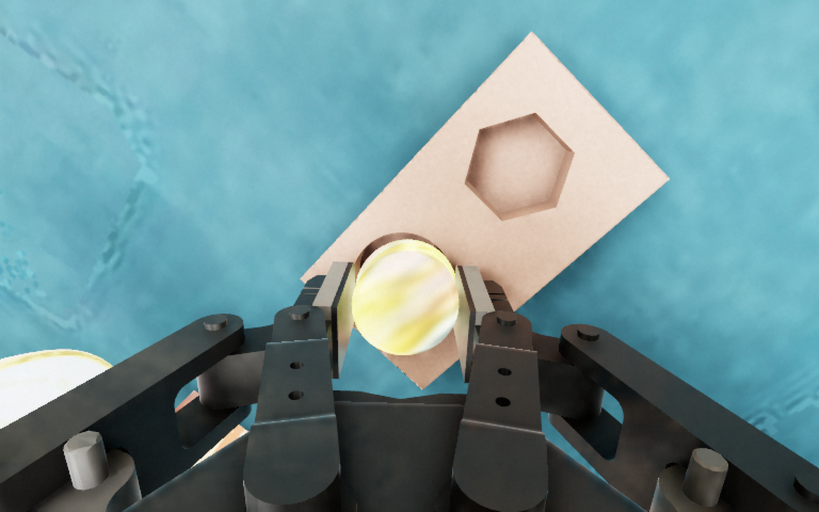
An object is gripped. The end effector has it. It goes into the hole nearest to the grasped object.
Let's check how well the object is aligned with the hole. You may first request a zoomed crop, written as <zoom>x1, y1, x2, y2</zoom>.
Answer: <zoom>320, 200, 520, 400</zoom>
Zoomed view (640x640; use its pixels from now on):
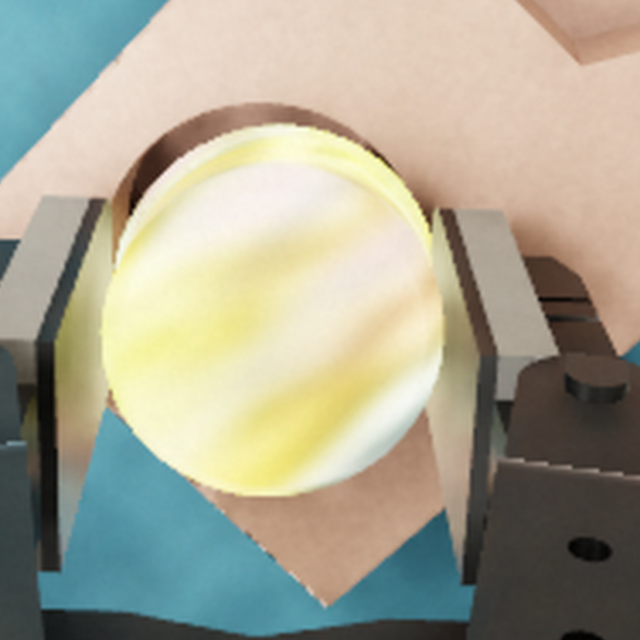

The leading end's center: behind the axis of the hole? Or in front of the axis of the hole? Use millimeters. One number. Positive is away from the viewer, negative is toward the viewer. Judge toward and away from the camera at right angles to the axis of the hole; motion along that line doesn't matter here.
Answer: 0

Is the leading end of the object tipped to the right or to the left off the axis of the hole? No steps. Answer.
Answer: Left

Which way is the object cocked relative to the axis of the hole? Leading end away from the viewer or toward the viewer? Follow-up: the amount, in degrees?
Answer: 9° away
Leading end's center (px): (274, 281)
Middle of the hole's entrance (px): (260, 261)
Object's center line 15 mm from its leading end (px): (271, 316)
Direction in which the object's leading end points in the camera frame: [0.01, -0.17, 0.99]
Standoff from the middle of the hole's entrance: 4 mm
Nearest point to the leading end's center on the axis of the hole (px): (255, 273)
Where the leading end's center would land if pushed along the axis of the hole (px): (278, 268)
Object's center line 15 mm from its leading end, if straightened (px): (254, 333)
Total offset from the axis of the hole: 2 mm
